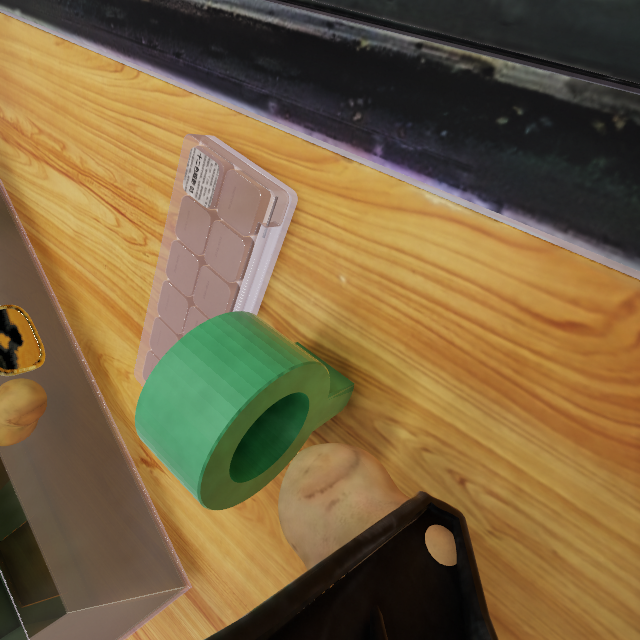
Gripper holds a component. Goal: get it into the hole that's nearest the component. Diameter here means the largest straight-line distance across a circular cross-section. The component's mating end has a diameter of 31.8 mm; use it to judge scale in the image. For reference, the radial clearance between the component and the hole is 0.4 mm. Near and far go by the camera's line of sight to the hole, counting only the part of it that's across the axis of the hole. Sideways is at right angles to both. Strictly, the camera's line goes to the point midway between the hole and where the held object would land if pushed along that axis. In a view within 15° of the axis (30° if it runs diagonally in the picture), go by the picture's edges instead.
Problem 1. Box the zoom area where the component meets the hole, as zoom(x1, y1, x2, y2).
zoom(190, 360, 420, 590)
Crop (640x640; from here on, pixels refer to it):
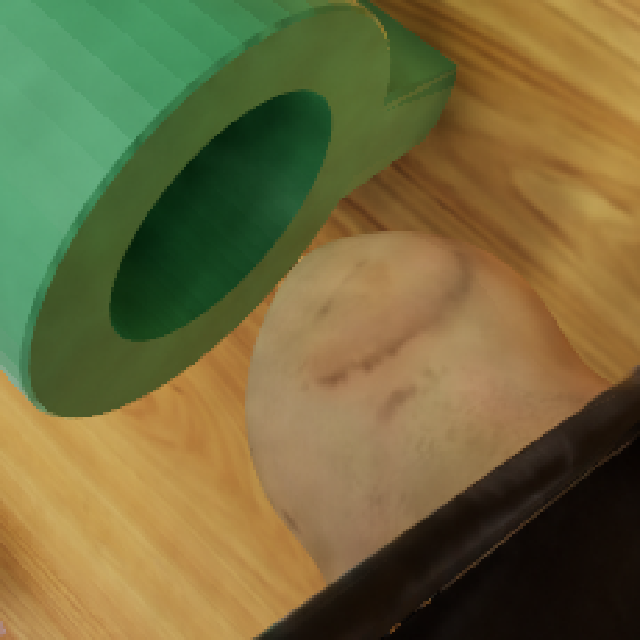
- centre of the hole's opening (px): (227, 216)
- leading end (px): (311, 261)
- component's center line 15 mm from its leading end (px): (391, 374)
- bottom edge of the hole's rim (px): (124, 338)
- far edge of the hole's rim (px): (268, 251)
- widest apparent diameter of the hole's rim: 313 px
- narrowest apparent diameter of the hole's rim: 119 px
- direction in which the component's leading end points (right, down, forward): [-0.54, -0.56, 0.63]
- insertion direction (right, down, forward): [-0.74, -0.51, 0.45]
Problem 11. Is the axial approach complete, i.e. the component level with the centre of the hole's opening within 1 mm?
no
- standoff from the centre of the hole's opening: 10.6 mm
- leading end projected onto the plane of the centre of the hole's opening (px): (240, 199)
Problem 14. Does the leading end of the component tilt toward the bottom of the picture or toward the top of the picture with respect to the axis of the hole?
up
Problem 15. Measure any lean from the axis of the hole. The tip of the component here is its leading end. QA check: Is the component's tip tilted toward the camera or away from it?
The tip is tilted 10° away from the camera.
